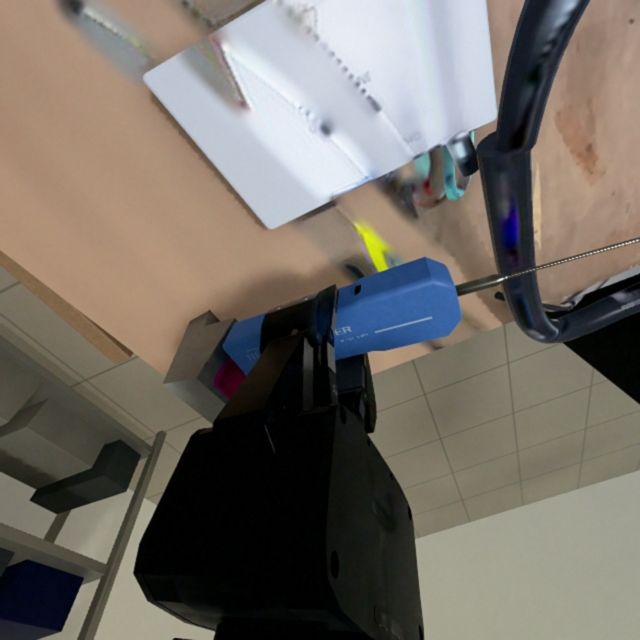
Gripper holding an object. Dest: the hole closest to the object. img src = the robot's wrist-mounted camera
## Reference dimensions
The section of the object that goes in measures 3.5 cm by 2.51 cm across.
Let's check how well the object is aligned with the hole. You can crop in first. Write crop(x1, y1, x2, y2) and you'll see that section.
crop(140, 180, 480, 520)
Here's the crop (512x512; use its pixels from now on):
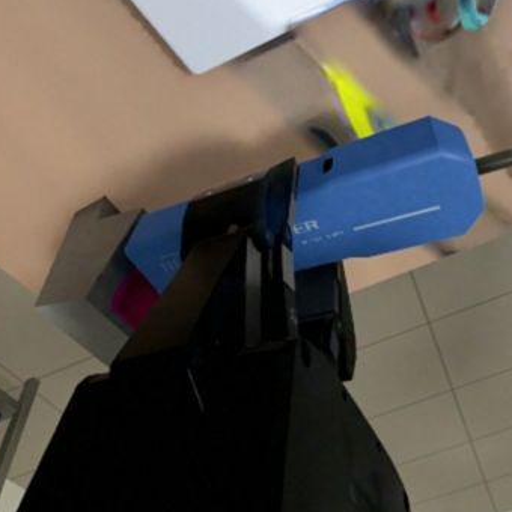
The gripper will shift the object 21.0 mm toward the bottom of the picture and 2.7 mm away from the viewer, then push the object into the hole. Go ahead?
No. Tilt the object's rear end 4° toward the bottom of the picture and 8° toward the viewer, pivoting on its leading end. Then make that move, and slide it straight in.
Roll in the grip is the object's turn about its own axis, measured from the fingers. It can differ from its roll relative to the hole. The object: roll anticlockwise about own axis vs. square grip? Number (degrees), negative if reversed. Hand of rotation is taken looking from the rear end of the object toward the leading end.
0
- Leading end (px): [152, 259]
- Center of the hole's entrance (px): [155, 306]
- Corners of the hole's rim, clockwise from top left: [143, 256], [189, 305], [167, 355], [114, 306]
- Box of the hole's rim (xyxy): [114, 256, 189, 355]
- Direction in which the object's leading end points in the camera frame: [-0.90, 0.26, 0.36]
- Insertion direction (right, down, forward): [-0.85, 0.20, 0.49]
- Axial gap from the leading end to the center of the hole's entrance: 4.9 mm
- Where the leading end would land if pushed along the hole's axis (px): [144, 260]
